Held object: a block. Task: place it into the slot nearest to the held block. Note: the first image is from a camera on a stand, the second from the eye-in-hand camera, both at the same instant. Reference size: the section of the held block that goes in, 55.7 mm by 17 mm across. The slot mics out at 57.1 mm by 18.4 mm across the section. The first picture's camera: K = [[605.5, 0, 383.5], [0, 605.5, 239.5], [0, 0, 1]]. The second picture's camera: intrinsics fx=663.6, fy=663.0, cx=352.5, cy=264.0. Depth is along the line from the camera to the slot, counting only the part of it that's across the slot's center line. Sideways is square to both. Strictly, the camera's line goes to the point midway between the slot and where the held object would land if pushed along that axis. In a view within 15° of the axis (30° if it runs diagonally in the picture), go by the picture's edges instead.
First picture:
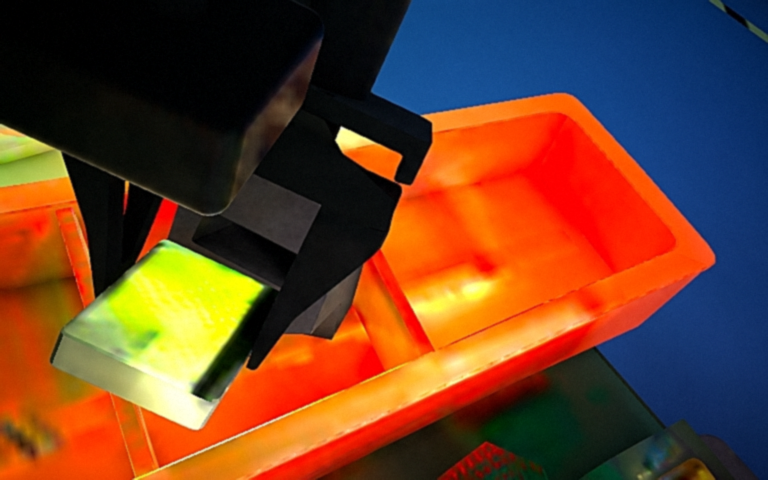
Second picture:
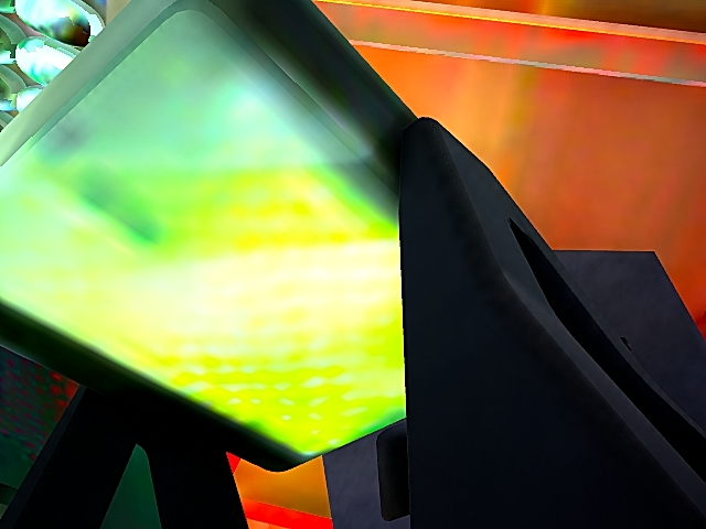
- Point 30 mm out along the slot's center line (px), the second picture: (439, 383)
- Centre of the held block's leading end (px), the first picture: (217, 279)

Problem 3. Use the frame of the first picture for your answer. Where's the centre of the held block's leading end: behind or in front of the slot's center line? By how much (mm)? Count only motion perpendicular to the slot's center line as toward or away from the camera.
In front, 1 mm

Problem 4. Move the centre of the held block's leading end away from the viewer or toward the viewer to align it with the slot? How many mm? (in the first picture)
Away, 1 mm
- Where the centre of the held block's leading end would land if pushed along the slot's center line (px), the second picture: (481, 429)
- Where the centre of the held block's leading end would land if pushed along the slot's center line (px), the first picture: (255, 257)
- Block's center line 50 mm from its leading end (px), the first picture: (151, 355)
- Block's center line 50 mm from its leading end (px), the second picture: (151, 188)
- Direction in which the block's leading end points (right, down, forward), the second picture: [0.63, 0.52, 0.58]
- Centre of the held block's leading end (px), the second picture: (405, 373)
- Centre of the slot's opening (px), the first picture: (250, 251)

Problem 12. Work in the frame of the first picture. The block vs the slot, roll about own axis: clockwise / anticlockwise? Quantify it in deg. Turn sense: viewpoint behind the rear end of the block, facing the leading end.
Clockwise, 2°
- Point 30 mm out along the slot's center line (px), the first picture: (216, 269)

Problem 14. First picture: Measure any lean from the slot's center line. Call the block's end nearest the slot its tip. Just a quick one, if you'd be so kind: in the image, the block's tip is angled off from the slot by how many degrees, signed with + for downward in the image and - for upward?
-13°

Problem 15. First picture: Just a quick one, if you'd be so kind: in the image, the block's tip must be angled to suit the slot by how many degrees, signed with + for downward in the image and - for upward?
+13°
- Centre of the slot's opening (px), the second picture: (500, 431)

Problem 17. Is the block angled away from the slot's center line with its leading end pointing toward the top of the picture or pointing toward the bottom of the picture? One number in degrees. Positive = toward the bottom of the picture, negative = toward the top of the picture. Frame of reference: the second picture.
+9
